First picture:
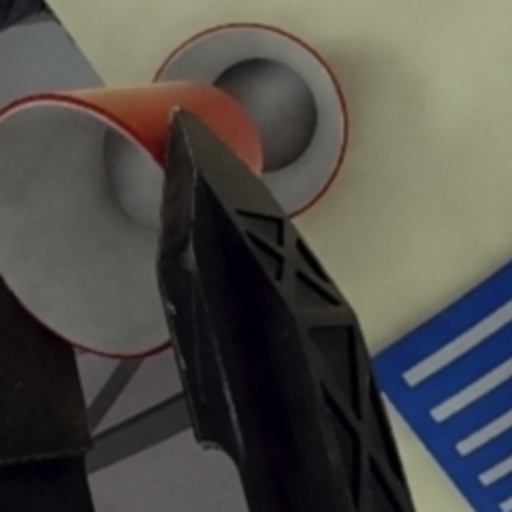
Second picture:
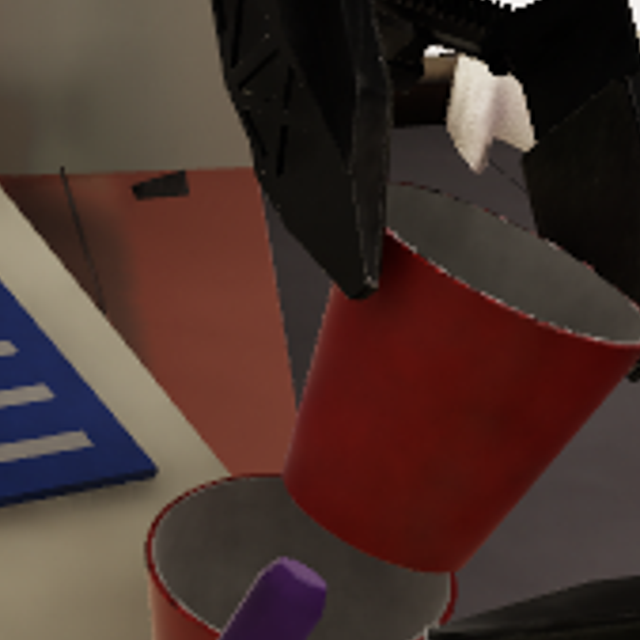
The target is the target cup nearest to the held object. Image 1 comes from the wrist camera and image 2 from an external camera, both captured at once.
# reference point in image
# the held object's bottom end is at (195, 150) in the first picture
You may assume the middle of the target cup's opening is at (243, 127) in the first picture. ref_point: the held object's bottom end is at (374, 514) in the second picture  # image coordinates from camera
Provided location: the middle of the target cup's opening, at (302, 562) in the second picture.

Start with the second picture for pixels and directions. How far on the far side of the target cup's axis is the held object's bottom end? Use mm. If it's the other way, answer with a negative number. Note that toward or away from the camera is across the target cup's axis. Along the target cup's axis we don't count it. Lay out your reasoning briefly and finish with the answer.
Leading end at (374, 514), target cup at (302, 562)
Gap along the axis ≈ 9.6 mm
Pushed straight in, it lands at (365, 560)
Its miss has a component of 15.2 px away from the camera
Scale that way ≈ 3.38 px/mm
Offset = 15.2 / 3.38 = 4.5 mm
=> 4.5

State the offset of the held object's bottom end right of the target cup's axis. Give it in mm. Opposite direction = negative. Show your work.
Leading end at (374, 514), target cup at (302, 562)
Gap along the axis ≈ 9.6 mm
Pushed straight in, it lands at (365, 560)
Its miss has a component of 61.0 px right
Scale that way ≈ 5.83 px/mm
Offset = 61.0 / 5.83 = 10.5 mm
=> 10.5

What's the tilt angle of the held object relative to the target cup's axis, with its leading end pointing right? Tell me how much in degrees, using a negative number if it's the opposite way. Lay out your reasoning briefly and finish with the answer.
Leading end at (374, 514)
50 mm back along its center line: (507, 260)
If it were straight, that would be at (429, 257)
The difference has a component of 79.0 px right
At about 6.25 px/mm, that's 79.0 / 6.25 = 12.6 mm
Its tail end leans asin(12.6 / 50) = 15° that way, so its leading end points left
=> -15

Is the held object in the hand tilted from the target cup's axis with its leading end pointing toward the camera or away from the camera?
toward

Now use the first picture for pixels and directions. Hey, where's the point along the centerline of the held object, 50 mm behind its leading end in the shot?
(72, 237)

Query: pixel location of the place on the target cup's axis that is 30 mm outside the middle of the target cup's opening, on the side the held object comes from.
(222, 142)

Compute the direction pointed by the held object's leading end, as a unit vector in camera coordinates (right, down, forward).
[0.47, -0.31, 0.83]

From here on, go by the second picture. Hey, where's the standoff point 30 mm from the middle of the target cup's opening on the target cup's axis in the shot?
(331, 415)

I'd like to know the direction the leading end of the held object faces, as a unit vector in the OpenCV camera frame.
[-0.43, 0.84, 0.33]

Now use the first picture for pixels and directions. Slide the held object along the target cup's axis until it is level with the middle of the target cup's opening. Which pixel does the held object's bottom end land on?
(203, 145)

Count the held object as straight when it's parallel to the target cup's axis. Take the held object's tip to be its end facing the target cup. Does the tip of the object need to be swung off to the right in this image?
No.
